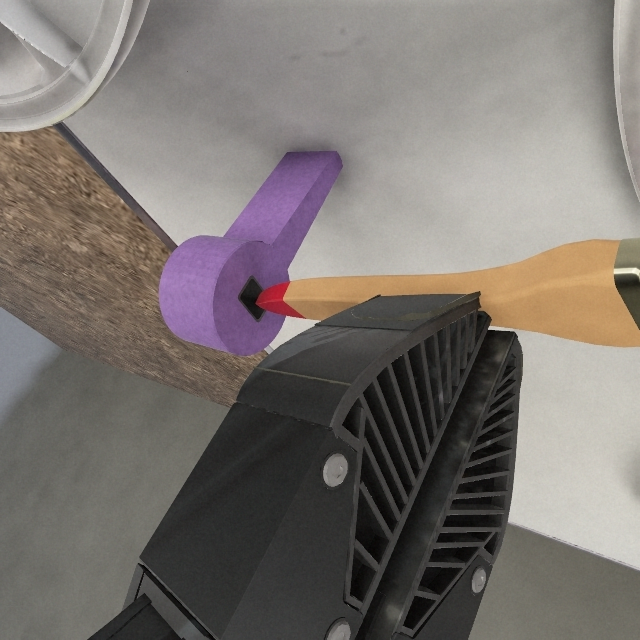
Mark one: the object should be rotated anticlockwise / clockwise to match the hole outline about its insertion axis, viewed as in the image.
clockwise
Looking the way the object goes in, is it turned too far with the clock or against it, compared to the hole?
Against it
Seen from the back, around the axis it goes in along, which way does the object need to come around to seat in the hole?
Clockwise
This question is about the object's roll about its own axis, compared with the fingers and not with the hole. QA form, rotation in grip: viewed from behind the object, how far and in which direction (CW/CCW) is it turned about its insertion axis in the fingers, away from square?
7.0° CCW
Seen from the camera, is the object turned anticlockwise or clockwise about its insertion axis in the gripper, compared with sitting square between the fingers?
Anticlockwise
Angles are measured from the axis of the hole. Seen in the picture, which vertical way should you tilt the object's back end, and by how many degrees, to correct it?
Down, 6.4°
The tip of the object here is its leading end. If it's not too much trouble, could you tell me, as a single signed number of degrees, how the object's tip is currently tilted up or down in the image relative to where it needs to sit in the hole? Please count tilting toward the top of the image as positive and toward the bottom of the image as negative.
-6.4°
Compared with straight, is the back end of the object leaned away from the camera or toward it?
Toward the camera
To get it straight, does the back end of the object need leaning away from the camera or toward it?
Away from the camera
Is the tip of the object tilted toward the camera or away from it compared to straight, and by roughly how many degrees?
Away from the camera, 16.0°
